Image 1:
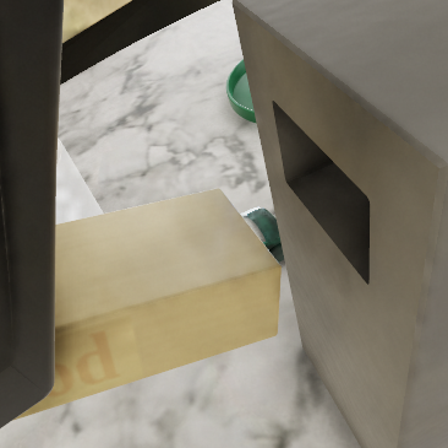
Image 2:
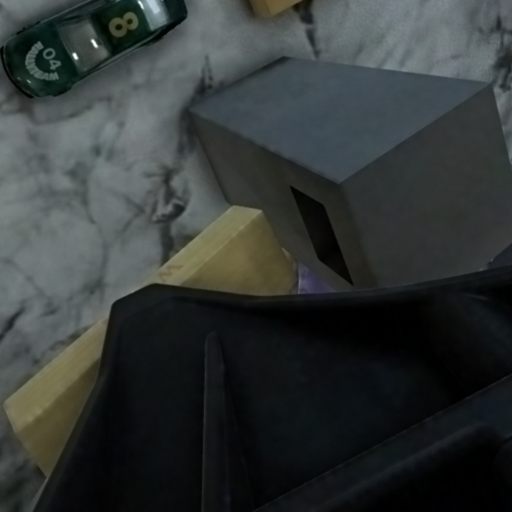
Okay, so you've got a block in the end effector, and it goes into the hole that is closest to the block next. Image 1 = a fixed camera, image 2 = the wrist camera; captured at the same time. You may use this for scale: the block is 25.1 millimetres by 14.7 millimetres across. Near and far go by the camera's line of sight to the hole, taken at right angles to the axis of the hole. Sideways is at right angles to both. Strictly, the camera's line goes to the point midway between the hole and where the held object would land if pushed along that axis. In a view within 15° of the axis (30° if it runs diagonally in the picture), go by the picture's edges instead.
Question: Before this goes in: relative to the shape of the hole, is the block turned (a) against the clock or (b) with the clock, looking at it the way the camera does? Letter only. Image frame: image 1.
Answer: a
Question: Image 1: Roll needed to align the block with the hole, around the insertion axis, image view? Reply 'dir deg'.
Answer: cw 6.8
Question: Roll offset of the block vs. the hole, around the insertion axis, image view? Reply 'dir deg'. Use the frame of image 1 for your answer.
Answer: ccw 6.8
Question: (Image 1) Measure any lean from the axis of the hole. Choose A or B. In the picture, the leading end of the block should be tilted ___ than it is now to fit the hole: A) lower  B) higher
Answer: B
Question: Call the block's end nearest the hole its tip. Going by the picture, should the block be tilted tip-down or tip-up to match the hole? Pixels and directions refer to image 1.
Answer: tip-up
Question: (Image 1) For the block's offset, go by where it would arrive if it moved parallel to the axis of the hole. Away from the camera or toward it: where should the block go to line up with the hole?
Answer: Toward it
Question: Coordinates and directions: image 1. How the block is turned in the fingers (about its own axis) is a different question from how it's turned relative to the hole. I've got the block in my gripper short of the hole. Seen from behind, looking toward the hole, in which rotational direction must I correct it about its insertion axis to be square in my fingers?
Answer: Clockwise
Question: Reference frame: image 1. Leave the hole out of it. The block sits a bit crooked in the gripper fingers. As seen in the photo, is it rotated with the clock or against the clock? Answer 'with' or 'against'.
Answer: against
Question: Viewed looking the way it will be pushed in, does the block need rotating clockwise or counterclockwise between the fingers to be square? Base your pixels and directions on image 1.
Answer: clockwise
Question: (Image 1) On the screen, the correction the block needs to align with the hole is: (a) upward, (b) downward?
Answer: (a) upward
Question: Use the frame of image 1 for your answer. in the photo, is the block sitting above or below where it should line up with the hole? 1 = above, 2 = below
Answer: 2
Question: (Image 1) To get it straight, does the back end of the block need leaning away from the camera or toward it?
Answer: Away from the camera
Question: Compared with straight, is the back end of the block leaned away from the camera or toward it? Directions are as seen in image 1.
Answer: Toward the camera
